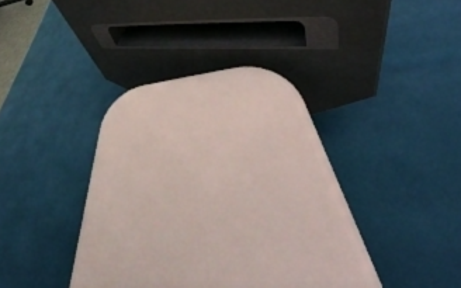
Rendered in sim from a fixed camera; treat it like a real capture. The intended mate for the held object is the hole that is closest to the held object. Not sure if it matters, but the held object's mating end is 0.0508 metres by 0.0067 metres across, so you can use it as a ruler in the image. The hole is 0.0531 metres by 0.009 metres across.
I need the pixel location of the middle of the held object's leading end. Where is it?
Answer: (189, 81)

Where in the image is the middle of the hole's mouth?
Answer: (193, 35)

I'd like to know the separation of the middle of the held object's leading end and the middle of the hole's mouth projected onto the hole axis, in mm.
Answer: 7

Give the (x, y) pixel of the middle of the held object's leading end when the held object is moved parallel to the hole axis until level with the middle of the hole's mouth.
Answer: (194, 61)

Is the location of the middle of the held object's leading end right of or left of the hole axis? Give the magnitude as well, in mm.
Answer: 2 mm right

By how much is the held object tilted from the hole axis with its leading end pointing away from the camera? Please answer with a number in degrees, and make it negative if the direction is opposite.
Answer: 8

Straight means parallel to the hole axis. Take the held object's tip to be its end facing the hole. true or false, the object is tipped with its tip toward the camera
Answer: false

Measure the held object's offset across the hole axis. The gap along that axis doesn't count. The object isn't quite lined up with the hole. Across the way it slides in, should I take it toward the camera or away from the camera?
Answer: toward

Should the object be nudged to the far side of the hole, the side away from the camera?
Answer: No

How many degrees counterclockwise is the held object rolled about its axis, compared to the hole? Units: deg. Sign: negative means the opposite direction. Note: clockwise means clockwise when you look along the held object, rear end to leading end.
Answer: 2

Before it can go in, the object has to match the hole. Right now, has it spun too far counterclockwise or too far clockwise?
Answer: counterclockwise
